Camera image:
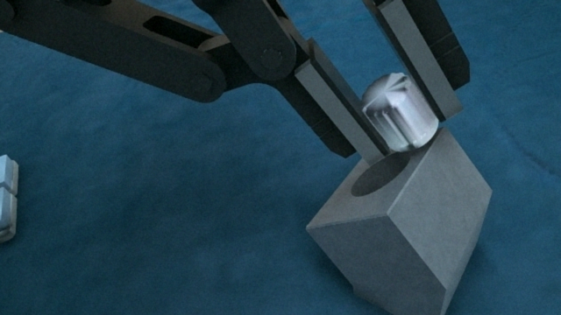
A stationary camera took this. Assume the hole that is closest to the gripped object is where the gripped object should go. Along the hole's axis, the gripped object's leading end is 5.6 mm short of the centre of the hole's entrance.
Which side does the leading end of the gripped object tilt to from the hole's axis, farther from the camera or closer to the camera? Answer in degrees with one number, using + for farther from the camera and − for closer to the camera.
28
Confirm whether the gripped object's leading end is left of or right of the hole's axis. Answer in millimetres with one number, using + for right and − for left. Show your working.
Leading end at (410, 128), hole at (379, 173)
Gap along the axis ≈ 5.6 mm
Pushed straight in, it lands at (421, 142)
Its miss has a component of 51.3 px right
Scale that way ≈ 3.3 px/mm
Offset = 51.3 / 3.3 = 15.5 mm
Answer: 15.5
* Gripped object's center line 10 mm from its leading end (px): (396, 109)
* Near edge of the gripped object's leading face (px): (424, 144)
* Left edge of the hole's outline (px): (351, 193)
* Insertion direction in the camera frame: [0.63, 0.77, 0.15]
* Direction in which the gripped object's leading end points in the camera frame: [0.62, 0.53, 0.58]
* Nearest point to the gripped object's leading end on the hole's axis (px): (369, 159)
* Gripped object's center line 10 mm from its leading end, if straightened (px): (391, 103)
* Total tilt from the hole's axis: 28°
